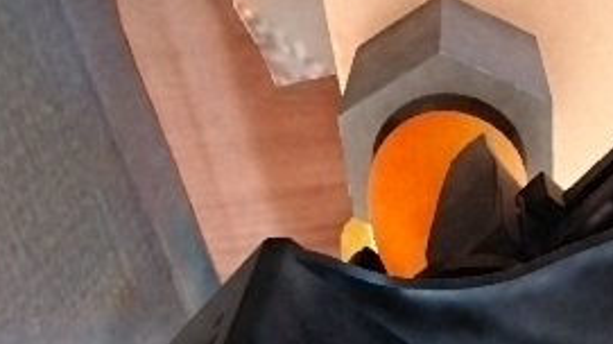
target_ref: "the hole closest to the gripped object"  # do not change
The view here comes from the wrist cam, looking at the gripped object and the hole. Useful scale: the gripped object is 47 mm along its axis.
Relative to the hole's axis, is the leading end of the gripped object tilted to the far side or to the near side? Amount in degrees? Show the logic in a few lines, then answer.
If it were straight, the gripped object would be seen about 31° from end-on
It's seen about 24° from end-on
Its rear end leans 31 - 24 = 7° to the near side, so its leading end points to the far side
Answer: 7° to the far side
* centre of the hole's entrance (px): (448, 162)
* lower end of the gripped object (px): (448, 182)
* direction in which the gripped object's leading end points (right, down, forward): [0.01, -0.36, 0.93]
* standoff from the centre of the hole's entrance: 6.6 mm
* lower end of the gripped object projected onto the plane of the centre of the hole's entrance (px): (448, 168)
